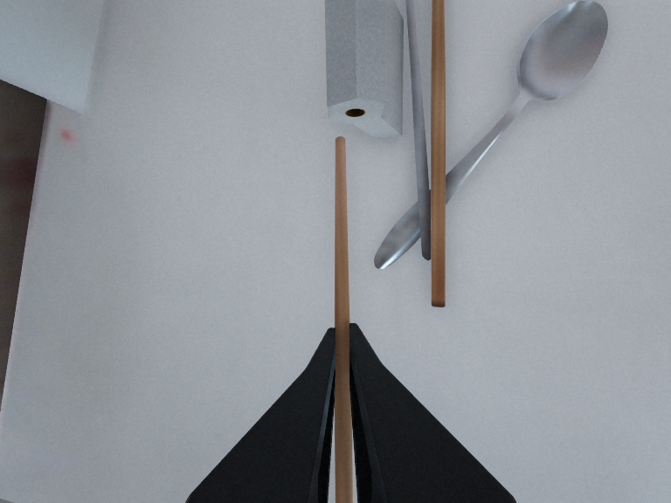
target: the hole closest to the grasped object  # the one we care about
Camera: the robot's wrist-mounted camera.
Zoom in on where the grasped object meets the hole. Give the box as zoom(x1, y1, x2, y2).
zoom(270, 90, 400, 220)
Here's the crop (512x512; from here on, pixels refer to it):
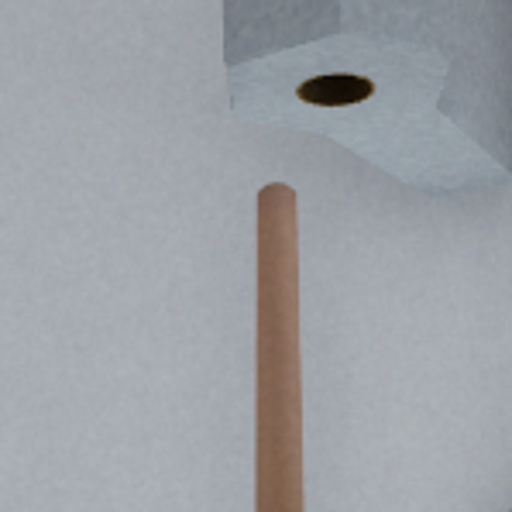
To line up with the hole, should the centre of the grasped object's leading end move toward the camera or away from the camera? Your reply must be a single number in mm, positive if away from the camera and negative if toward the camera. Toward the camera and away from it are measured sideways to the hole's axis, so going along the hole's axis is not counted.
4.4
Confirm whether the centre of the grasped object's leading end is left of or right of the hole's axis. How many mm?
6.8 mm left
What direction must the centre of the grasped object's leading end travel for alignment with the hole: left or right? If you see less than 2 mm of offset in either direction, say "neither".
right
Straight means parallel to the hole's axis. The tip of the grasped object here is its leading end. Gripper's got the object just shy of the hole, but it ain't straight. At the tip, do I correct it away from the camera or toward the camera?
Toward
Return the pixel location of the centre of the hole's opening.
(335, 90)
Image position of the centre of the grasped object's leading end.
(276, 188)
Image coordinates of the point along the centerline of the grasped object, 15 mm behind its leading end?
(277, 322)
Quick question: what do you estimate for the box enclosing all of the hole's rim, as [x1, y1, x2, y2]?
[299, 75, 372, 105]
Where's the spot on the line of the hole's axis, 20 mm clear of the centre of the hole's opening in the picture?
(337, 271)
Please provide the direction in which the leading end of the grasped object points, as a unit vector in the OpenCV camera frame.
[-0.01, -1.00, 0.01]
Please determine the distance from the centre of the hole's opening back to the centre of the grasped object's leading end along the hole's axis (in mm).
11.9
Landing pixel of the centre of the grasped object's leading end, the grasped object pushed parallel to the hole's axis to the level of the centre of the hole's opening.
(274, 76)
